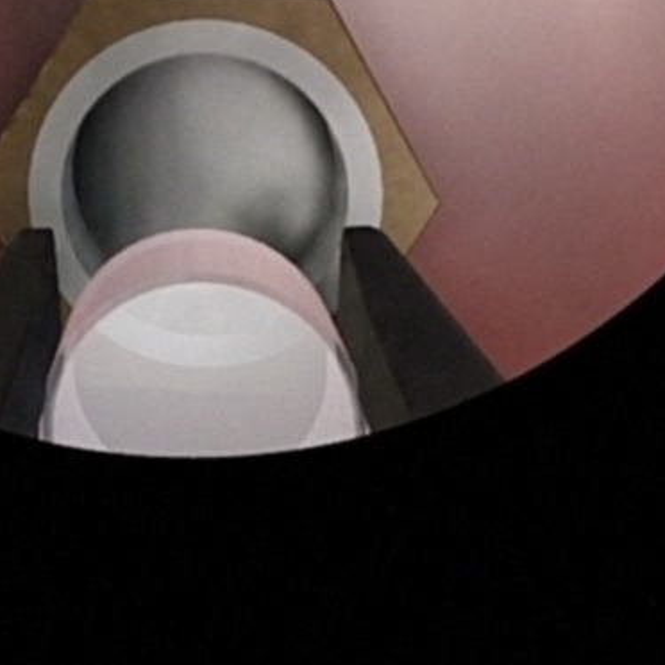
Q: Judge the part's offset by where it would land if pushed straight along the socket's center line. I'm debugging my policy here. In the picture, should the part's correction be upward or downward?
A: Upward
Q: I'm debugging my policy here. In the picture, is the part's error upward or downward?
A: Downward
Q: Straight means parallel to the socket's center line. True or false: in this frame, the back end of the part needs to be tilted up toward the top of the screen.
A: False
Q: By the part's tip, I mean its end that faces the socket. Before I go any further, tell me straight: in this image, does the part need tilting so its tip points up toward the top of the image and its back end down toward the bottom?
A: Yes
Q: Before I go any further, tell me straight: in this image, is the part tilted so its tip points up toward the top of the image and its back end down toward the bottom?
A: No
